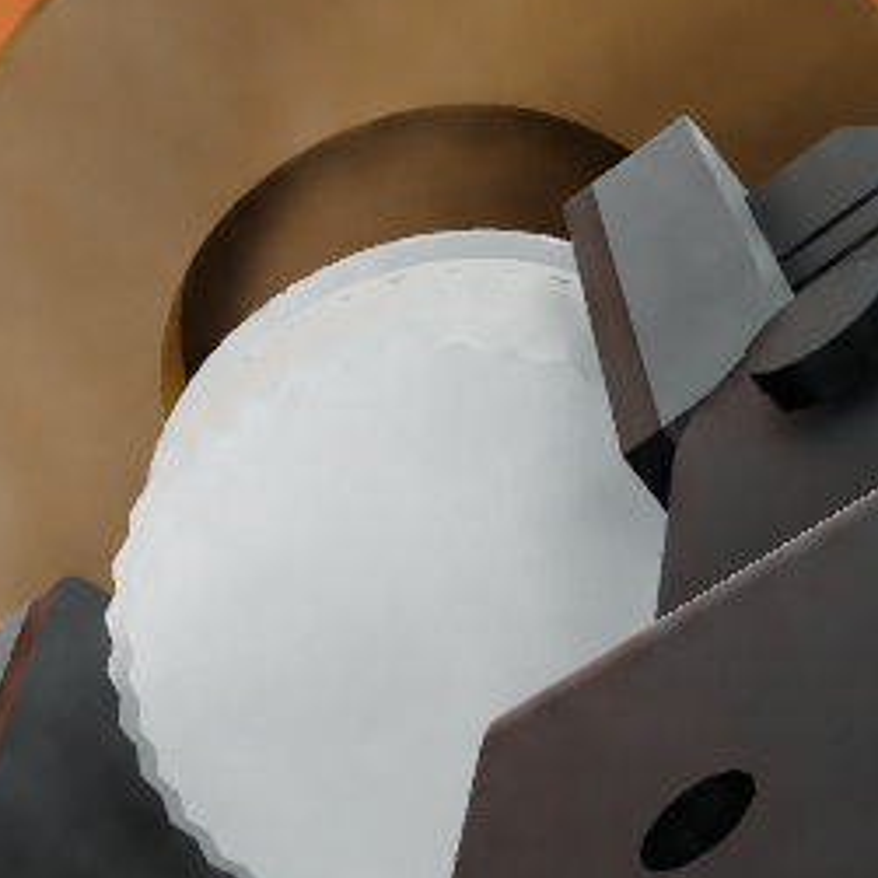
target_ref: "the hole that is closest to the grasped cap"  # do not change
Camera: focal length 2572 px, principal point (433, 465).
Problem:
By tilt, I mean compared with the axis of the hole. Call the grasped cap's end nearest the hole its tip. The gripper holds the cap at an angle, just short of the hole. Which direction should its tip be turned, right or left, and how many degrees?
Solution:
Left, 5.2 degrees
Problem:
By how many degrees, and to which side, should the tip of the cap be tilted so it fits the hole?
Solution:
5.2° to the left
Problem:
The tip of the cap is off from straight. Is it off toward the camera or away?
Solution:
away
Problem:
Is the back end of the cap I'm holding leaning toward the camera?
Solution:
Yes.
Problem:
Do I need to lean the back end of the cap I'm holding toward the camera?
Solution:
No.
